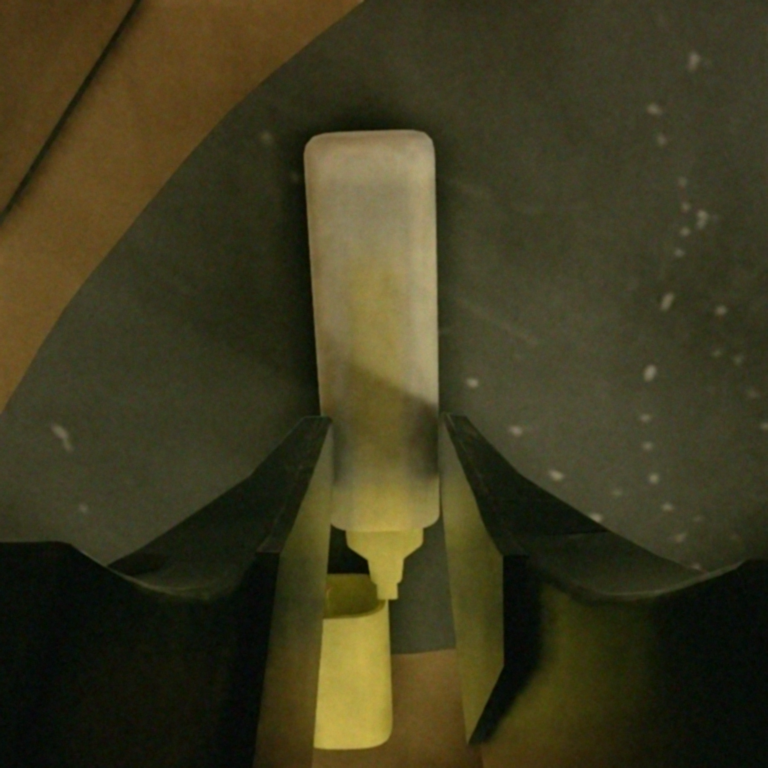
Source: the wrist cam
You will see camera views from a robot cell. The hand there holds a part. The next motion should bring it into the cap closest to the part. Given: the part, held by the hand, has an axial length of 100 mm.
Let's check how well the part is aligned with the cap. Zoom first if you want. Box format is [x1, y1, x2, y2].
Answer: [280, 370, 620, 710]
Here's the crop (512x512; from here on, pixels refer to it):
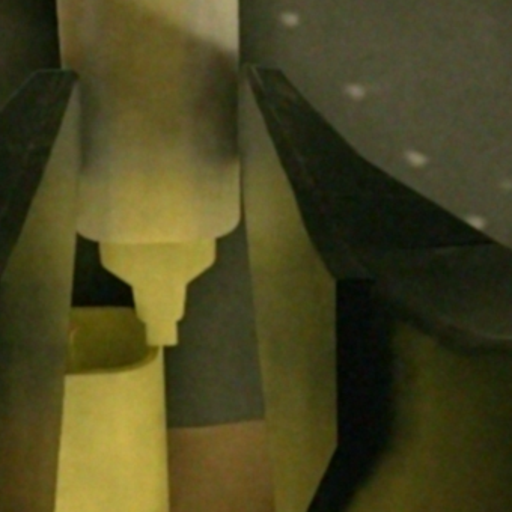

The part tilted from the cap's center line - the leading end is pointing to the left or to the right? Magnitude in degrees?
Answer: 0°

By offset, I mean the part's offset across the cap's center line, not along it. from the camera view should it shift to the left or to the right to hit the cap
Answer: to the left

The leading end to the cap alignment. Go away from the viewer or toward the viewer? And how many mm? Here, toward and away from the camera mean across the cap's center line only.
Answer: away, 3.8 mm

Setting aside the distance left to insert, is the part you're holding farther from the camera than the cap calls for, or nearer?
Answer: Nearer

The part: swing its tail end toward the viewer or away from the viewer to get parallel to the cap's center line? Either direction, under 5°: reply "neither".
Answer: neither

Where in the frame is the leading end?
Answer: (161, 342)

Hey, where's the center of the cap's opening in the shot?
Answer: (84, 339)

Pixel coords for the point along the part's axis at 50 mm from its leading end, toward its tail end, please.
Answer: (149, 38)

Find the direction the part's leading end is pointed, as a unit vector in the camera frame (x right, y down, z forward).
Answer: [0.03, 0.92, 0.39]

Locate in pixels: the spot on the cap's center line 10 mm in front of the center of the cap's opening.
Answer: (79, 285)

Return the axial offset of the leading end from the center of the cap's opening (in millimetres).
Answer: 1.3 mm

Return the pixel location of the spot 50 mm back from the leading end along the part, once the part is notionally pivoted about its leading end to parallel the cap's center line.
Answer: (146, 41)

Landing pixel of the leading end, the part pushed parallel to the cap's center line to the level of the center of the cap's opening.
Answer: (162, 349)
